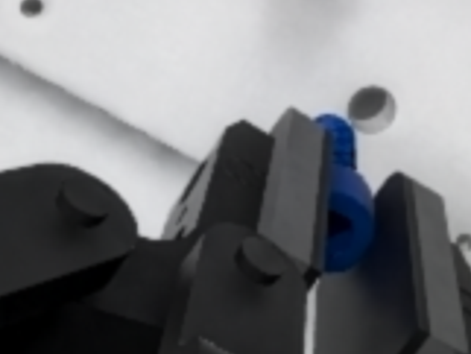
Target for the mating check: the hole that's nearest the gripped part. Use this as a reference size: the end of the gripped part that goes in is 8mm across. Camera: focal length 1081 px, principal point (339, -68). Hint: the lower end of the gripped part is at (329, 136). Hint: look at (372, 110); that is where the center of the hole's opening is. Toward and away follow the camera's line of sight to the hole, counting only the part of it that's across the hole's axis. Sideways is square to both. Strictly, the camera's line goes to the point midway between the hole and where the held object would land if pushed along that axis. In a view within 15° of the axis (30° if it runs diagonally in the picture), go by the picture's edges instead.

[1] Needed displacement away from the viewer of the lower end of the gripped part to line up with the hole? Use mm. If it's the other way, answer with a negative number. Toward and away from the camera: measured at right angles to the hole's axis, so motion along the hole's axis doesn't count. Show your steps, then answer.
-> Leading end at (329, 136), hole at (372, 110)
Gap along the axis ≈ 24.9 mm
Pushed straight in, it lands at (310, 95)
Its miss has a component of 44.4 px toward the viewer
Scale that way ≈ 5.31 px/mm
Offset = 44.4 / 5.31 = 8.4 mm
So: 8.4
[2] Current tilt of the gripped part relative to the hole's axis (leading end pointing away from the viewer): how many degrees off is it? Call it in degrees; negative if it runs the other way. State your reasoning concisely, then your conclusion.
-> Leading end at (329, 136)
20 mm back along its center line: (328, 201)
If it were straight, that would be at (350, 180)
The difference has a component of 9.0 px away from the viewer
At about 6.8 px/mm, that's 9.0 / 6.8 = 1.3 mm
Its back end leans asin(1.3 / 20) = 4° that way, so its leading end points toward the viewer
So: -4
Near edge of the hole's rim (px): (360, 90)
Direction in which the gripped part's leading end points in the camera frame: [0.00, -0.27, 0.96]
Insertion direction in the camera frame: [-0.15, -0.11, 0.98]
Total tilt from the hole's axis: 13°
